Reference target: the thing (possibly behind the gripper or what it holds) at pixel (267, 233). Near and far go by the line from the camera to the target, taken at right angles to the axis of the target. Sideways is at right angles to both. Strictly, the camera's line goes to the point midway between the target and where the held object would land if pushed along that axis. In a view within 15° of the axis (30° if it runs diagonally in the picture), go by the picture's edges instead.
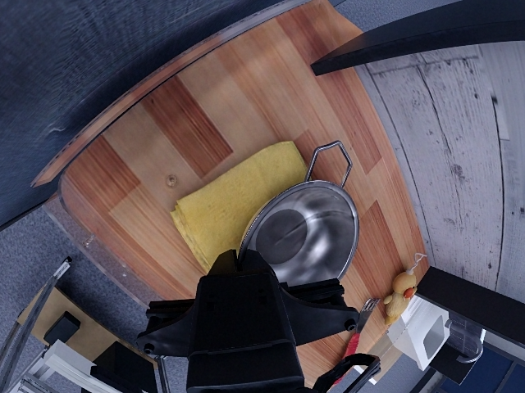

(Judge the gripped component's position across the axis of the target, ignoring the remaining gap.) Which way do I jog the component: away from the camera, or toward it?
toward

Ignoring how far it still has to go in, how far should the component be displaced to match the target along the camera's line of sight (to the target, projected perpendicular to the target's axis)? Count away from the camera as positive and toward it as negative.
-9.5 mm

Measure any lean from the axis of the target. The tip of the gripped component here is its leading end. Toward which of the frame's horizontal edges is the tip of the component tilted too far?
Toward the top edge

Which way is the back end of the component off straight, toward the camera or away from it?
Away from the camera, by 6.3°.

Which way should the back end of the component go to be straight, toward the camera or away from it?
Toward the camera, by 6.3°.
